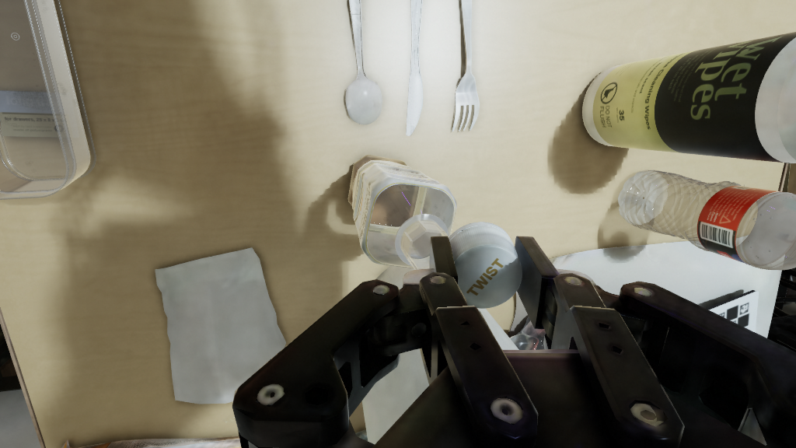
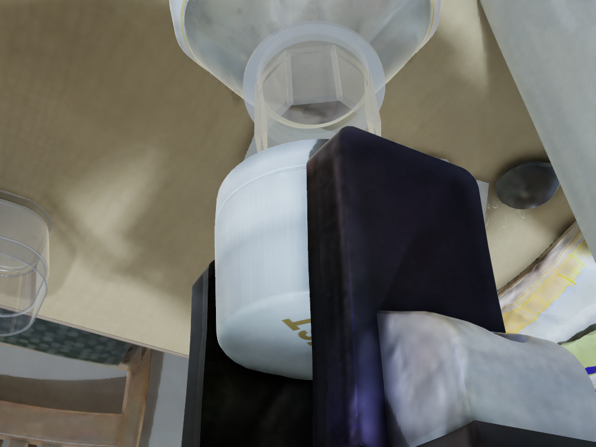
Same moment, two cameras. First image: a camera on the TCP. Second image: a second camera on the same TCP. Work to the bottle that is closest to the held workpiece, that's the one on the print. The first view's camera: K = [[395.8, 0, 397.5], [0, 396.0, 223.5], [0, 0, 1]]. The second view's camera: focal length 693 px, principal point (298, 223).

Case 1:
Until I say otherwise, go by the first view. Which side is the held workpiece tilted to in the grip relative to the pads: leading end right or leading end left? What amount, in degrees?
0°
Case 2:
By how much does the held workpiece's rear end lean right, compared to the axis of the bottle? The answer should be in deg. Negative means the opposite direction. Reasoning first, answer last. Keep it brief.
Leading end at (477, 254)
20 mm back along its center line: (485, 276)
If it were straight, that would be at (495, 270)
The difference has a component of 9.2 px left
At about 2.37 px/mm, that's 9.2 / 2.37 = 3.9 mm
Its rear end leans asin(3.9 / 20) = 11° that way, so its leading end points right
So: -11
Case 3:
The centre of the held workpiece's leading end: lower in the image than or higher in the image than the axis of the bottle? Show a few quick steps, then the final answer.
Leading end at (477, 254), bottle at (431, 252)
Gap along the axis ≈ 33.5 mm
Pushed straight on, it lands at (453, 233)
Its miss has a component of 18.1 px toward the top of the picture
Scale that way ≈ 1.81 px/mm
Offset = 18.1 / 1.81 = 10.0 mm
So: Higher
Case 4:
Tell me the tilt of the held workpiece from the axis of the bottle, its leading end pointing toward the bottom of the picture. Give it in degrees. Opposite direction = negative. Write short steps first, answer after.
Leading end at (477, 254)
20 mm back along its center line: (485, 276)
If it were straight, that would be at (495, 270)
The difference has a component of 4.8 px toward the bottom of the picture
At about 2.34 px/mm, that's 4.8 / 2.34 = 2.1 mm
Its rear end leans asin(2.1 / 20) = 6° that way, so its leading end points toward the top of the picture
So: -6
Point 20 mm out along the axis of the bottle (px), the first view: (441, 266)
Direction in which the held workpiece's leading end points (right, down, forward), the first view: [0.02, -0.36, 0.93]
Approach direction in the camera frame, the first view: [-0.17, -0.26, 0.95]
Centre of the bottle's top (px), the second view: (319, 148)
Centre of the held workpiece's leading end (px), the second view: (319, 207)
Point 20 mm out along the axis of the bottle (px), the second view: (326, 218)
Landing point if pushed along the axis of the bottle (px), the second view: (308, 82)
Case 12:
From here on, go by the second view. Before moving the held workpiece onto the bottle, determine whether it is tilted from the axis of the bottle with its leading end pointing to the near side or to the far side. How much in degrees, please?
13° to the near side
